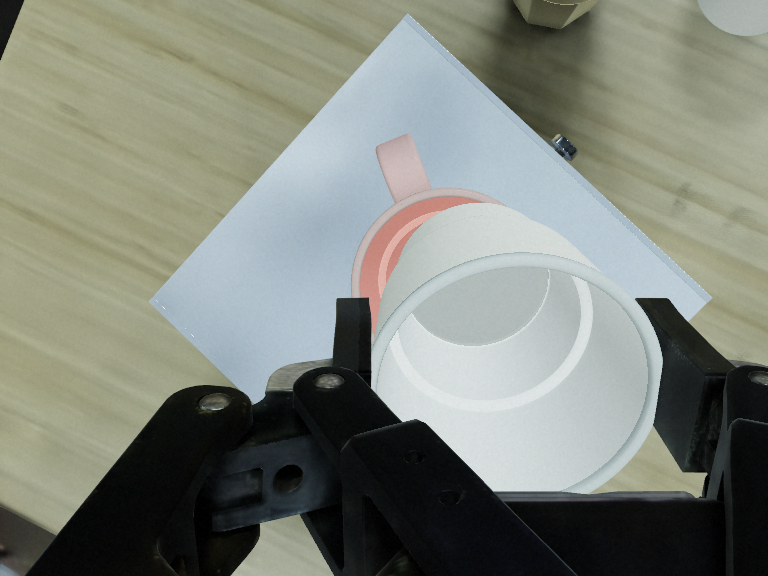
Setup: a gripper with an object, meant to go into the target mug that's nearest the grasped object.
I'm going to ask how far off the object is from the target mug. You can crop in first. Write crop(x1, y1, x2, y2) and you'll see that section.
crop(270, 20, 730, 480)
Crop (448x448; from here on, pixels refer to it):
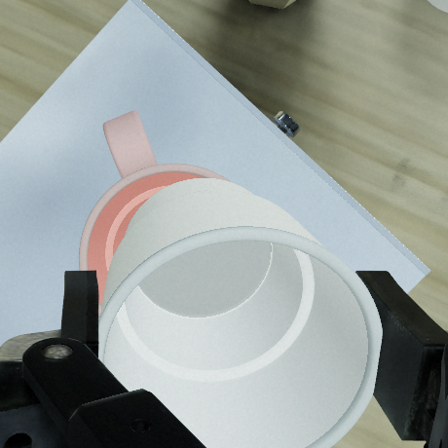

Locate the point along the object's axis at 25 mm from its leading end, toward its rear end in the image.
[211, 286]

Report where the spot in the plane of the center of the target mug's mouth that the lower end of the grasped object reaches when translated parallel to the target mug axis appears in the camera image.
[198, 249]

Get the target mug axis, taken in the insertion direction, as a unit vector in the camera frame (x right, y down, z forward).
[0.10, -0.05, 0.99]

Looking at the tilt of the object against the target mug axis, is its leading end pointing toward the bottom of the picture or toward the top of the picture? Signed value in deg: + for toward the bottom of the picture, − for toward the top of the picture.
-19

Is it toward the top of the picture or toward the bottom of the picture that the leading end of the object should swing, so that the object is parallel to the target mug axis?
down

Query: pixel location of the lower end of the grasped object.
[199, 251]

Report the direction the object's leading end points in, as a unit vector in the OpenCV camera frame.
[0.00, -0.38, 0.92]

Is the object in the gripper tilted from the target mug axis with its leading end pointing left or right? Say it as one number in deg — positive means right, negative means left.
-5

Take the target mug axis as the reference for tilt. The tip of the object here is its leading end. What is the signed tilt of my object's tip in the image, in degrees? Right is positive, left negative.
-5°

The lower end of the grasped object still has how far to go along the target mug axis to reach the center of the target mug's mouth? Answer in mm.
Unclear when looking along the axis: probably 10 to 34 mm. A side view would settle it.

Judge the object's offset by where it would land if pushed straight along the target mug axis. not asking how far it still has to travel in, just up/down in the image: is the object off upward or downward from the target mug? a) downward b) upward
b

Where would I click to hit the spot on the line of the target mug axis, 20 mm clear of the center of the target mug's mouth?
[172, 262]
